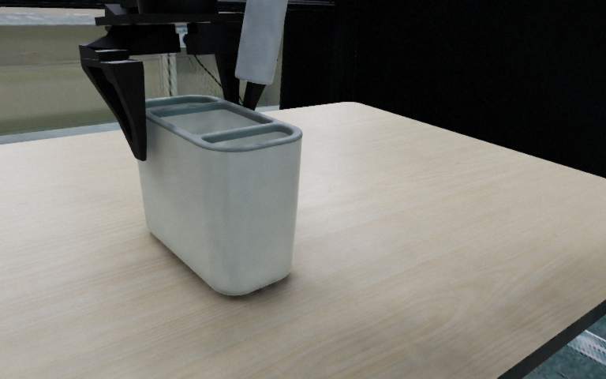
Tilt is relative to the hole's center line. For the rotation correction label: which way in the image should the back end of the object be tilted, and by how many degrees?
Left, 9.6°
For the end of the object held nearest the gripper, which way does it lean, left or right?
right
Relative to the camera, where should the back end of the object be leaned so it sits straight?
Toward the camera
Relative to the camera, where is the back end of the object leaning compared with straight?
Away from the camera
